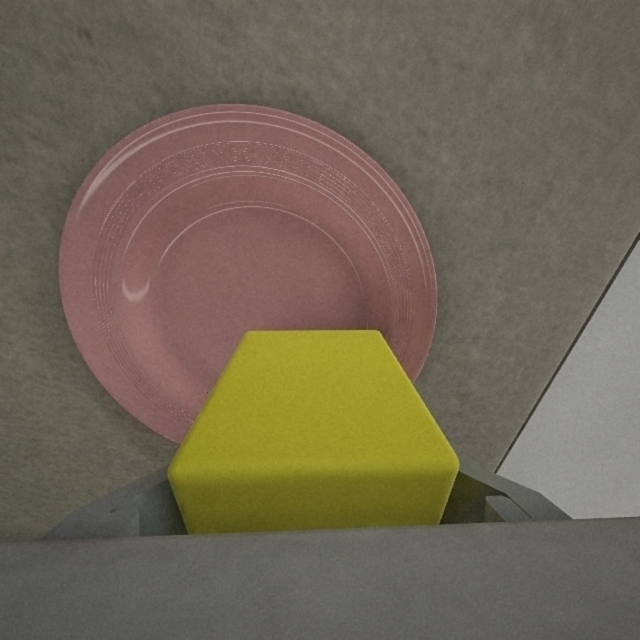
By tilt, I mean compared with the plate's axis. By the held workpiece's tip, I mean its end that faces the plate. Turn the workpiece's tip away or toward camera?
away
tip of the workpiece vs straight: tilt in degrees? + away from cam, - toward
-2.7°
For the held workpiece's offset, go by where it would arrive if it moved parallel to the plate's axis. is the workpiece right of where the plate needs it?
yes
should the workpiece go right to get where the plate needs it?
no
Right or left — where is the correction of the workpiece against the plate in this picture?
Left
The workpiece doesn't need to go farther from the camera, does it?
No, it doesn't.
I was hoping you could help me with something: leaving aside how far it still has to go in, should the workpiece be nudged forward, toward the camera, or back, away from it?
forward
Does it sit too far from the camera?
Yes.
